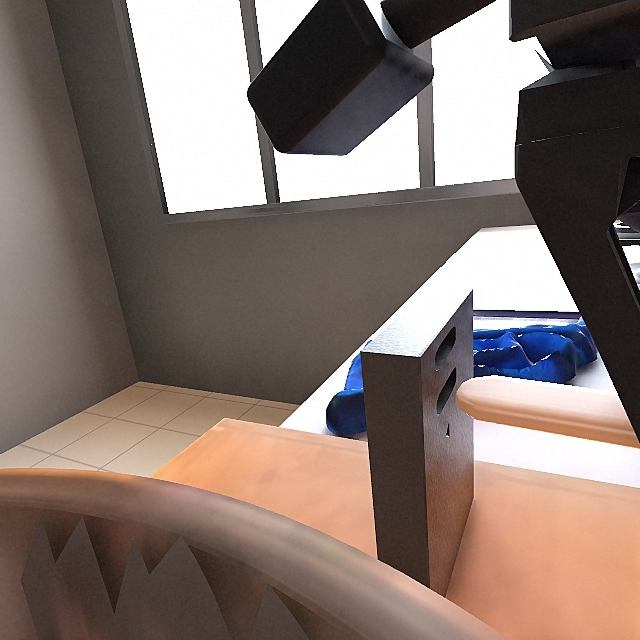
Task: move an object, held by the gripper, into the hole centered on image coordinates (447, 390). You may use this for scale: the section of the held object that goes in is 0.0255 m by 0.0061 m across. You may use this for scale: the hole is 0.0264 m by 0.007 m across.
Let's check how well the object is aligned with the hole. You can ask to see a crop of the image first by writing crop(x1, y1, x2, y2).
crop(310, 210, 640, 540)
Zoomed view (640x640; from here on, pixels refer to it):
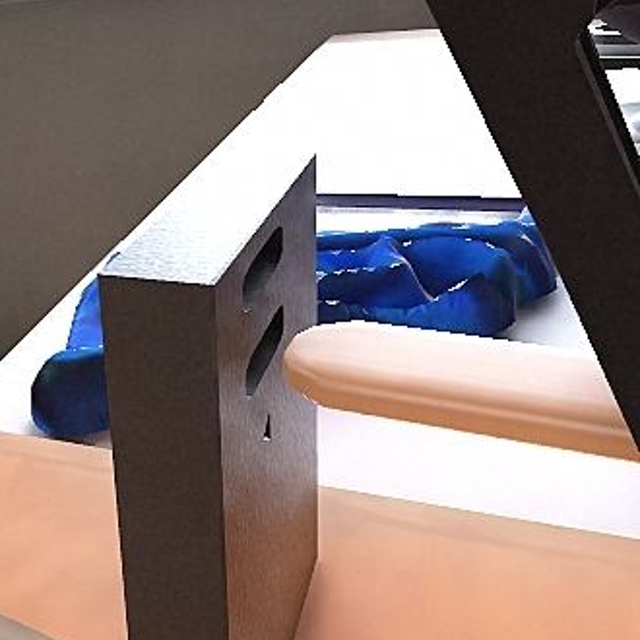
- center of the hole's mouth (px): (266, 349)
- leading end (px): (290, 353)
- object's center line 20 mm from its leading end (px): (424, 370)
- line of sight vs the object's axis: 76°
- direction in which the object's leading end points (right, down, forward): [-0.84, -0.04, 0.55]
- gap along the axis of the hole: 2.8 mm
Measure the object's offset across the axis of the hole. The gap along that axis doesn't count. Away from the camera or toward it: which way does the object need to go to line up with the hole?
toward
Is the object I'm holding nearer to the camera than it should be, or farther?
It's farther than it should be.
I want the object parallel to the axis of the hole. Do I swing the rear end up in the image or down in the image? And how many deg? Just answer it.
0°
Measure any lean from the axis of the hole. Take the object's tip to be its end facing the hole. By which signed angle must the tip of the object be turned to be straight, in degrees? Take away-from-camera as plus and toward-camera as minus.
-4°
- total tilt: 4°
